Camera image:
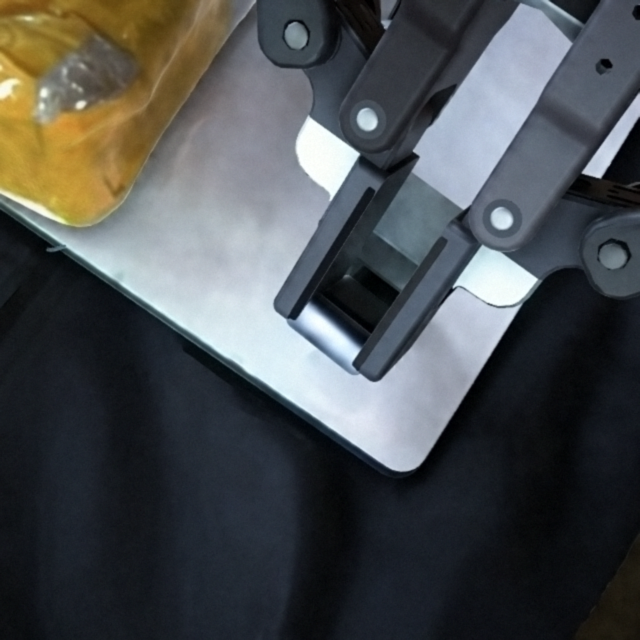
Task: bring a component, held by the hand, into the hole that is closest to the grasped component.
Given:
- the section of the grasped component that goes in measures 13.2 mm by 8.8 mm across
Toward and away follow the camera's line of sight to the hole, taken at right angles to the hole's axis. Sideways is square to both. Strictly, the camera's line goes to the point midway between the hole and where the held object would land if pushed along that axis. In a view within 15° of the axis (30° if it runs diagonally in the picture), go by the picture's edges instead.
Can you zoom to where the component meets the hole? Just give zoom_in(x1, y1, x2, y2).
zoom_in(250, 220, 480, 450)
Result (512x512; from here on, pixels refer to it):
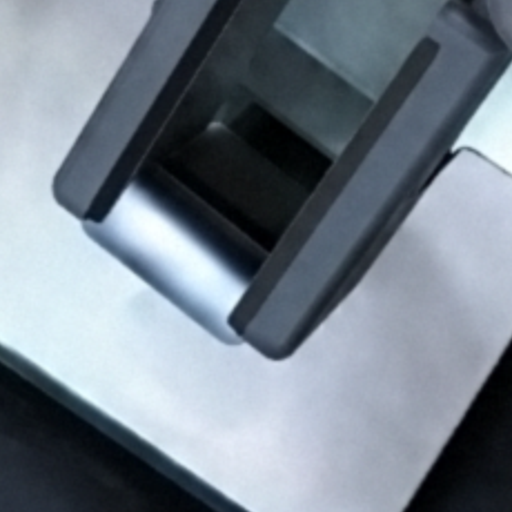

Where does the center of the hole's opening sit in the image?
(275, 162)

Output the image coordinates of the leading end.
(244, 186)

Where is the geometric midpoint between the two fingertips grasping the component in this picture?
(202, 242)

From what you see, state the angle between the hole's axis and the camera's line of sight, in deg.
42°

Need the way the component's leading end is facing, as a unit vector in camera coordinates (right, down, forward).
[0.30, -0.27, 0.91]

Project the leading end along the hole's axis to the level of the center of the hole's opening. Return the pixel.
(293, 133)

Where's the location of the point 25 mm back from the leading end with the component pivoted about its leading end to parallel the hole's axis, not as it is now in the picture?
(117, 326)

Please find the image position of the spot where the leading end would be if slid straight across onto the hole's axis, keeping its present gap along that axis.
(227, 216)

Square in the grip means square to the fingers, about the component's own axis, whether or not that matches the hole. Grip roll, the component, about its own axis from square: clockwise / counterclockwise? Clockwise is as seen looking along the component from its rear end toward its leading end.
Clockwise

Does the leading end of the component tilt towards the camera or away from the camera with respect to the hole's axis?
Away

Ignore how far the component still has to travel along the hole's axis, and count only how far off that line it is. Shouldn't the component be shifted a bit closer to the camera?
No

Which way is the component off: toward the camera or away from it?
Toward the camera, 4.7 mm.
